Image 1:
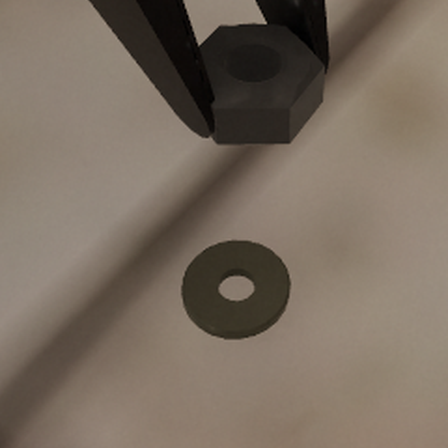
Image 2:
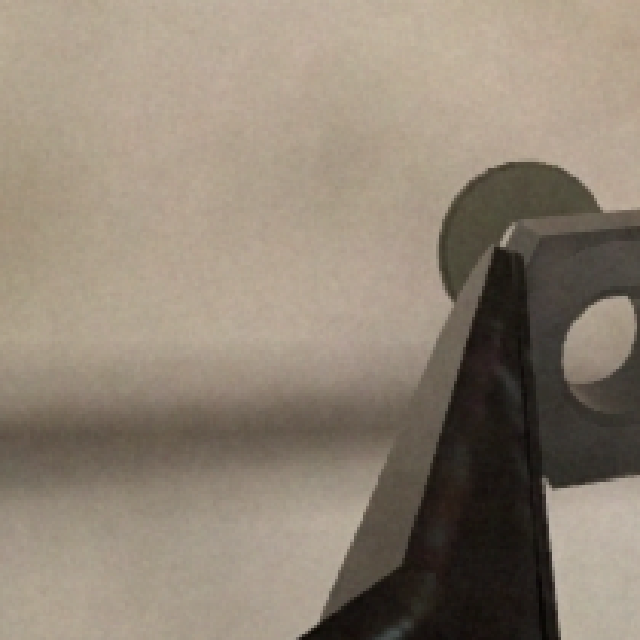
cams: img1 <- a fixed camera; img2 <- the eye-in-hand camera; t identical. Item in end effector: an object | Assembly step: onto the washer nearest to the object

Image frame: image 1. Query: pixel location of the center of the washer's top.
[236, 284]

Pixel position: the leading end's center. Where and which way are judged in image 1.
[254, 106]

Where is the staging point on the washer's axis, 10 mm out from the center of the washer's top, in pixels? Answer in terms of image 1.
[237, 249]

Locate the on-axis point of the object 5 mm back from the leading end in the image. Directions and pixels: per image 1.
[254, 77]

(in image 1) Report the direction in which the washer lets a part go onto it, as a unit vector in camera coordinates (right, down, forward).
[-0.18, 0.63, 0.76]

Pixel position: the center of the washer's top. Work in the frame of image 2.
[528, 250]

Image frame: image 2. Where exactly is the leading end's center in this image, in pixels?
[583, 327]

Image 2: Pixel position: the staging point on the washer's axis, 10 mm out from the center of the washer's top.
[564, 258]

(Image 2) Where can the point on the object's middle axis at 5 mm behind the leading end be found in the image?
[605, 345]

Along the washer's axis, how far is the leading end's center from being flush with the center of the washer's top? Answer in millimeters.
33.5 mm

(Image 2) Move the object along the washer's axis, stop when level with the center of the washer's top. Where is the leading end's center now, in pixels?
[456, 281]

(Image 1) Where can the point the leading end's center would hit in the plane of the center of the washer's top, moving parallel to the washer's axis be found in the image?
[249, 244]

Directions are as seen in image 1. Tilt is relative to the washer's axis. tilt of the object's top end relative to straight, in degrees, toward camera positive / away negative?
-6°

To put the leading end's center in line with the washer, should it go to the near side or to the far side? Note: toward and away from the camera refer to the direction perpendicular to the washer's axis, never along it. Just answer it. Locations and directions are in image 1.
near side

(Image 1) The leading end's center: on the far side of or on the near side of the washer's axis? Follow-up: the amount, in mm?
far side, 7.0 mm

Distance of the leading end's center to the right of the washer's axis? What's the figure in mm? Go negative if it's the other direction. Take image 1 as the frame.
1.7

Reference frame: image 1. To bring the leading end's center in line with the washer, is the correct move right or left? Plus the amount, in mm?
left, 1.7 mm

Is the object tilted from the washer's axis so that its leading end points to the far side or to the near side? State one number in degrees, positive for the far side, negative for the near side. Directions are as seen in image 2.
2
